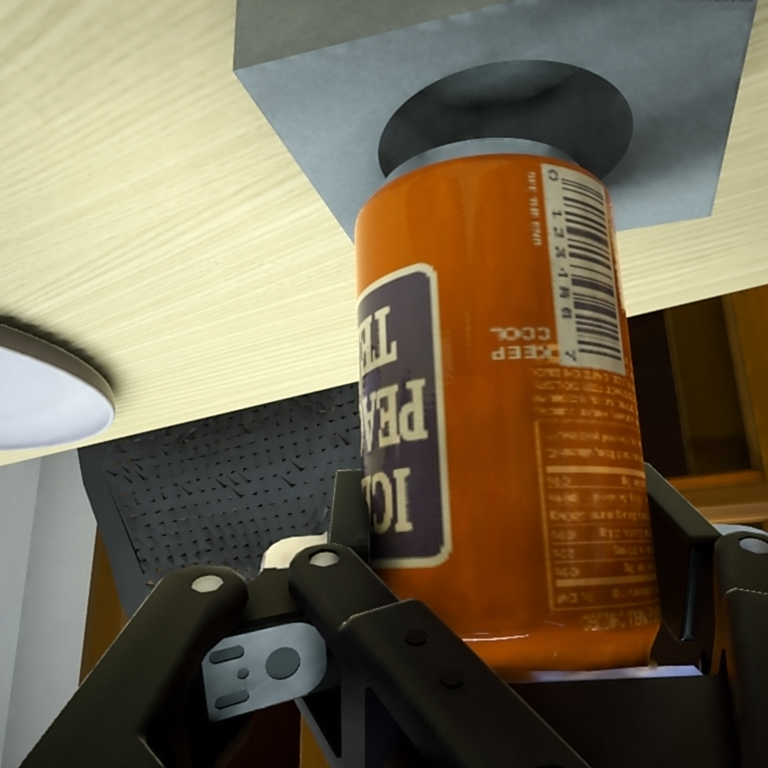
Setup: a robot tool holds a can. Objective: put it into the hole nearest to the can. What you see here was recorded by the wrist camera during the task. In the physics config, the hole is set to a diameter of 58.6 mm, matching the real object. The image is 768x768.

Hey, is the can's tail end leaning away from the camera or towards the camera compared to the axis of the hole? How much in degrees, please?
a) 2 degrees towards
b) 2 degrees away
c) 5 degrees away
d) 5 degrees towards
c
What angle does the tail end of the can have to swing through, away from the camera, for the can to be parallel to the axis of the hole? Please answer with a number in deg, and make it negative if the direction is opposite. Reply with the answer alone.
-5
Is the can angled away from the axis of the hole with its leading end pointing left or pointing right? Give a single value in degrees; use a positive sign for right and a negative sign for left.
0
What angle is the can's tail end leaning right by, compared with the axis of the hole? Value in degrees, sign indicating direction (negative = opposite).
0
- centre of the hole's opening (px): (502, 151)
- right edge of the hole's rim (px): (632, 135)
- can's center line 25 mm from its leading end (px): (486, 294)
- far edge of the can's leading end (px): (483, 234)
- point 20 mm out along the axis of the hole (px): (508, 226)
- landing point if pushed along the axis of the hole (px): (476, 152)
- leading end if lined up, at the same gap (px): (506, 191)
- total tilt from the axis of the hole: 5 degrees
